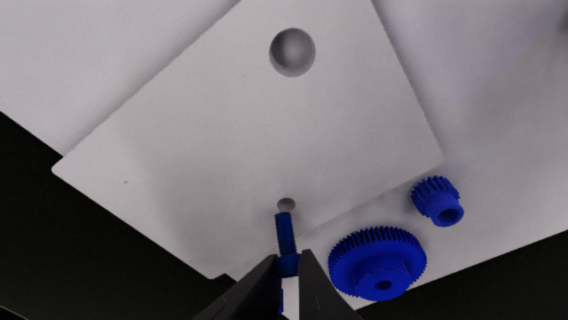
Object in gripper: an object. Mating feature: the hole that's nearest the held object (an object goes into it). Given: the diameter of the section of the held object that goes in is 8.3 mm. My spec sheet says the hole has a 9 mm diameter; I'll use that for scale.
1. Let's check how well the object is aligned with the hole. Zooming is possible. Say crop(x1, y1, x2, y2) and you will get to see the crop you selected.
crop(230, 170, 330, 270)
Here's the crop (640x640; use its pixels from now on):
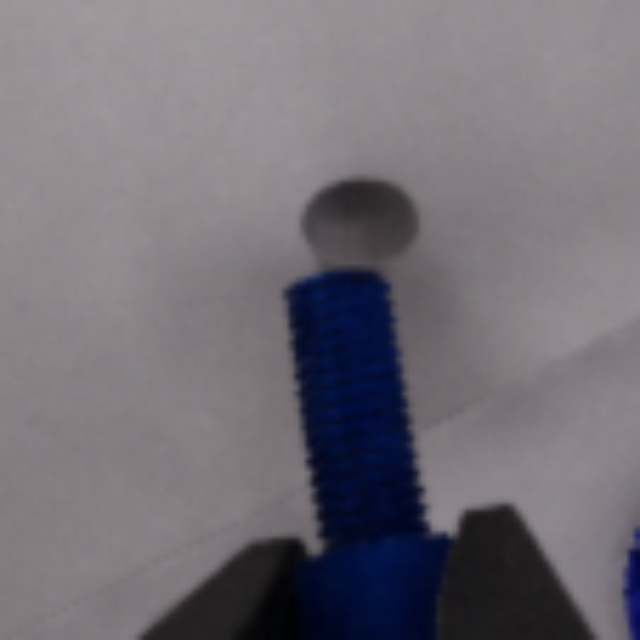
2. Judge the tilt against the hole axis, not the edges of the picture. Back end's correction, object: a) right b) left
b
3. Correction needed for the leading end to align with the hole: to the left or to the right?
right
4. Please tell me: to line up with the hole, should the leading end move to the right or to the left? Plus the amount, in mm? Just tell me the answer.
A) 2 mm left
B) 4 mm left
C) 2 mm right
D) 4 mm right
C
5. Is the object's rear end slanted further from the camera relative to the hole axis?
yes
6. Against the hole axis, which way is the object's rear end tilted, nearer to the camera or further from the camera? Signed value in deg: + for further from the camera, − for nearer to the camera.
27
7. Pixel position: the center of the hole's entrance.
(360, 225)
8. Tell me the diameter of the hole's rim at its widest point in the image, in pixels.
114
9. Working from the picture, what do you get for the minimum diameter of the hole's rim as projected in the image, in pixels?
85
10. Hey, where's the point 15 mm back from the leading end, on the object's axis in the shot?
(367, 483)
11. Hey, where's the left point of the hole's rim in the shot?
(302, 227)
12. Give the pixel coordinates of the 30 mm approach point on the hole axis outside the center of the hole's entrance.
(374, 535)
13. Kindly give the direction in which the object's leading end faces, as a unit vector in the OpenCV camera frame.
[-0.15, -0.86, 0.49]
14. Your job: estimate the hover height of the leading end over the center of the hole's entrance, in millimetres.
7
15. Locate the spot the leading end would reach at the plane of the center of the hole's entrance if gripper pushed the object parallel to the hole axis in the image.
(335, 228)
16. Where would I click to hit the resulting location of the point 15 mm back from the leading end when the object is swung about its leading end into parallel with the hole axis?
(341, 439)
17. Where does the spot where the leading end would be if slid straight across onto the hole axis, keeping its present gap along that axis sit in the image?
(363, 284)
